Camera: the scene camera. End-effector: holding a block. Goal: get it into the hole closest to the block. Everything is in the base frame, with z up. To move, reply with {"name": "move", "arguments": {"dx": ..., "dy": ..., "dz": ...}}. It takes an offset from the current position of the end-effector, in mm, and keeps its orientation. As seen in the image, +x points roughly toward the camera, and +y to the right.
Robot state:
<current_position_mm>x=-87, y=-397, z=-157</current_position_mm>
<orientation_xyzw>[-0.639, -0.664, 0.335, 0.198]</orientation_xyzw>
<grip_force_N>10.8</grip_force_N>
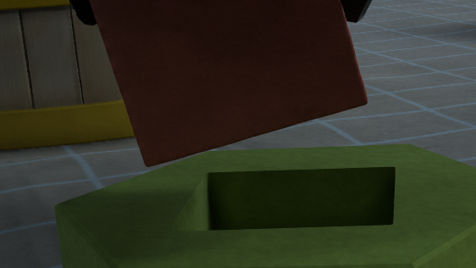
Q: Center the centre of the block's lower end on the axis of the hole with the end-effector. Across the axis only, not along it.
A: {"name": "move", "arguments": {"dx": -4, "dy": 3, "dz": 0}}

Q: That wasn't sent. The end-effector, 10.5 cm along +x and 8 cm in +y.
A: {"name": "move", "arguments": {"dx": 105, "dy": 80, "dz": 0}}
